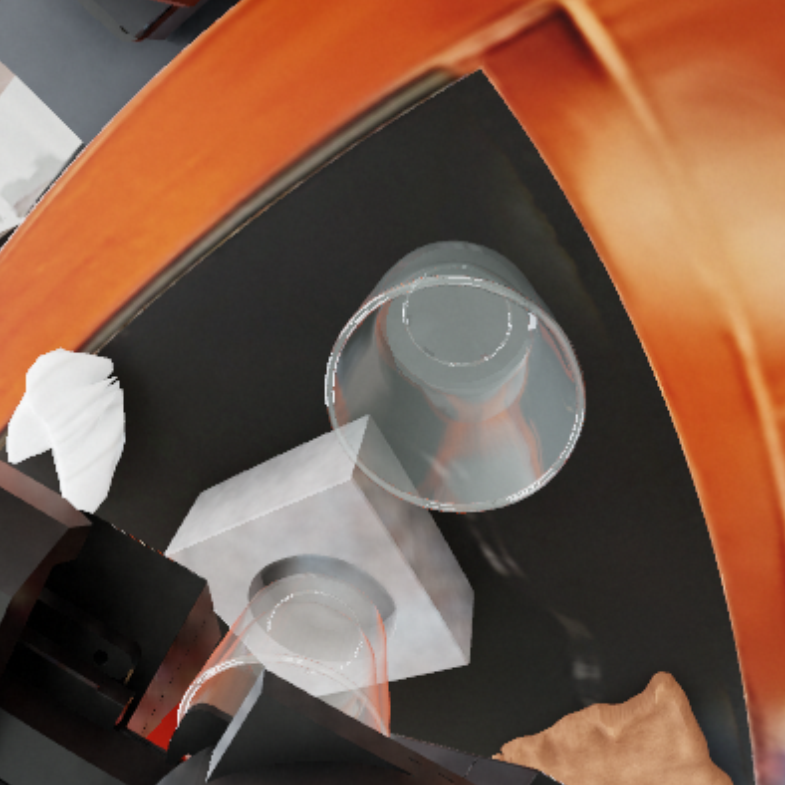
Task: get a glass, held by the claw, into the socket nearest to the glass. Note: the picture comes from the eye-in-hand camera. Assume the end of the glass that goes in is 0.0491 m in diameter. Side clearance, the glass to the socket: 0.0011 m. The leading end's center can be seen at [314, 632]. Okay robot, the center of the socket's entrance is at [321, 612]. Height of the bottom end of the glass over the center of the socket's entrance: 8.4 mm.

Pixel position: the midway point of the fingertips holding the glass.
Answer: [299, 702]

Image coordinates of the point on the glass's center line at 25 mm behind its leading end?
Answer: [302, 675]

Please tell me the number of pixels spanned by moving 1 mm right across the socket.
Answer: 3.0

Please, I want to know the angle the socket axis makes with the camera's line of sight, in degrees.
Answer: 47 degrees

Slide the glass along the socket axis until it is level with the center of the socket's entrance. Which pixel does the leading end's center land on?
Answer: [319, 614]

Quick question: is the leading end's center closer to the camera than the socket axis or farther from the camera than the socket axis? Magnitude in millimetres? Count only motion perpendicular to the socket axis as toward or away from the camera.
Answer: farther, 1 mm

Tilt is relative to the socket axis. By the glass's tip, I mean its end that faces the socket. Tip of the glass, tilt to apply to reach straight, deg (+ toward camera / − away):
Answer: 18°

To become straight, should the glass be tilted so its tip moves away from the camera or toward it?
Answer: It should be tilted so its tip moves toward the camera.

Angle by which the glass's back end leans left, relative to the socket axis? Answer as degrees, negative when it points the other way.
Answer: 0
